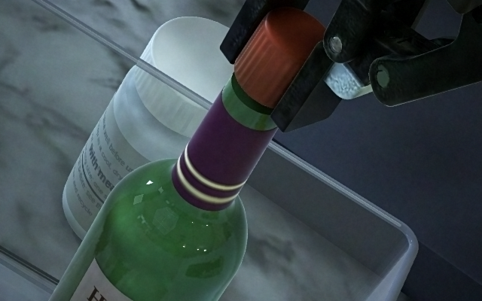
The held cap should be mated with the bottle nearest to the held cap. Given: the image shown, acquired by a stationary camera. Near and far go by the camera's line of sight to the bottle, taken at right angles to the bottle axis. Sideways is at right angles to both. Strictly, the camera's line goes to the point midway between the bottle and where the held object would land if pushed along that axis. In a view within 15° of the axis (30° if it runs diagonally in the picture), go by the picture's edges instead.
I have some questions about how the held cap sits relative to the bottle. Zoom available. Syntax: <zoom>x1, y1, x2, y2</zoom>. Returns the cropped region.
<zoom>180, 10, 310, 140</zoom>
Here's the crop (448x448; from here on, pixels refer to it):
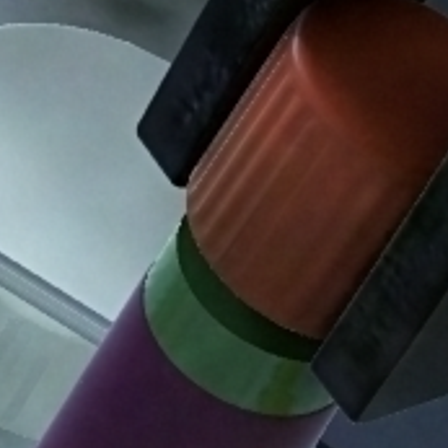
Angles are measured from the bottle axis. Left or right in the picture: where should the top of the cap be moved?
Left
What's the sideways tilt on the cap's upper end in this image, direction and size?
Right, 2°
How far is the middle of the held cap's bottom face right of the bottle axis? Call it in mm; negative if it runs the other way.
0.3
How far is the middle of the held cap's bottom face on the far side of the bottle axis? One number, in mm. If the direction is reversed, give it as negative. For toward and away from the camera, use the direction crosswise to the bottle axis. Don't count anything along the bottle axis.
2.0
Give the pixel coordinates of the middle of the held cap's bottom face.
(304, 243)
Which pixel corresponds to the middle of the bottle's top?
(282, 273)
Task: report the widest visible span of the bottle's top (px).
229 px
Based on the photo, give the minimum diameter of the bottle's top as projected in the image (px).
152 px
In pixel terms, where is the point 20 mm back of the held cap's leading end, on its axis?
(406, 97)
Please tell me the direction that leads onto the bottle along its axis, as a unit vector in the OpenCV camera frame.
[-0.39, 0.61, 0.69]
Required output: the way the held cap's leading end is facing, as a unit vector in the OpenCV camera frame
[-0.43, 0.62, 0.66]
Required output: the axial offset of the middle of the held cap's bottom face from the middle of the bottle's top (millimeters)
2.7 mm
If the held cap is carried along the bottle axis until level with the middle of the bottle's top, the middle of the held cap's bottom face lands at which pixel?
(292, 262)
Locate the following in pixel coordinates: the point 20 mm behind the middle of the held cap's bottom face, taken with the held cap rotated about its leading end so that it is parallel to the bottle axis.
(395, 97)
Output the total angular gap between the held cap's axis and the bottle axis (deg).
3°
